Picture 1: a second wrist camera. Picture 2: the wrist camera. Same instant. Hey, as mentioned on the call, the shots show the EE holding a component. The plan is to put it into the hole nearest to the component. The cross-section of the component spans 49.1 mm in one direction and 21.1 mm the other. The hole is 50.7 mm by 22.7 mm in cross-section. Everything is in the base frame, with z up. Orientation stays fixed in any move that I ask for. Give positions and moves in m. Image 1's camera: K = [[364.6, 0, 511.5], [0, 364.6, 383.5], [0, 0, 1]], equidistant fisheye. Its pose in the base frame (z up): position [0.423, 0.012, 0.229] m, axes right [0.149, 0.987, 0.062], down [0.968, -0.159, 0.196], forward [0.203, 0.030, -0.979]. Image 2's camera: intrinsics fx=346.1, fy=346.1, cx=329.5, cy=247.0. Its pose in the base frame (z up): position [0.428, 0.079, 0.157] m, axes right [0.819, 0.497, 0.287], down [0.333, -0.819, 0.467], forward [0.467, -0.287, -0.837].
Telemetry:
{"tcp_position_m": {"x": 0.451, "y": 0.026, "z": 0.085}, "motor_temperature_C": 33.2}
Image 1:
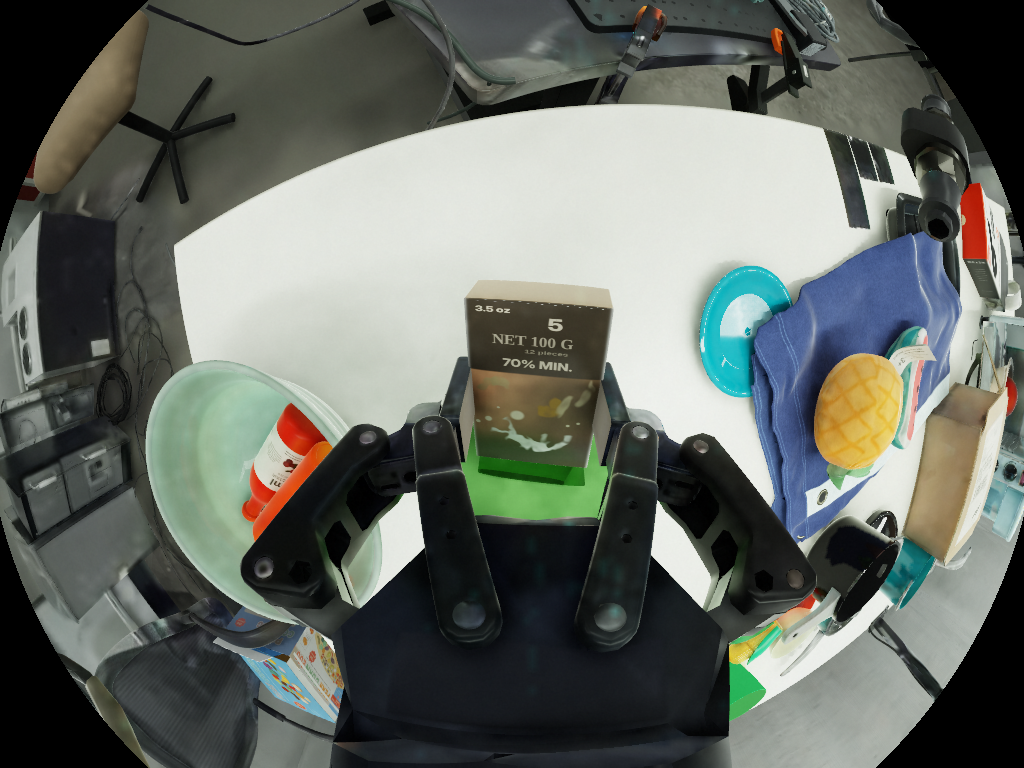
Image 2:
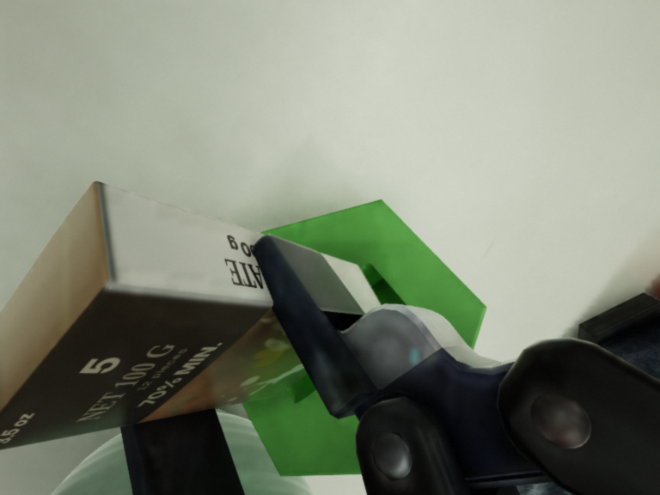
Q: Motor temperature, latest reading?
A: 33.2 C

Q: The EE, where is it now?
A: {"x": 0.451, "y": 0.026, "z": 0.085}

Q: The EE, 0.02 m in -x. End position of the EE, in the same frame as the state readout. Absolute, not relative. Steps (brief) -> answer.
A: Now at {"x": 0.451, "y": 0.026, "z": 0.085}
Move by {"x": -0.020, "y": 0.000, "z": 0.000}
x: 0.451 - 0.020 = 0.431
y: 0.026 + 0.000 = 0.026
z: 0.085 + 0.000 = 0.085
So: {"x": 0.431, "y": 0.026, "z": 0.085}
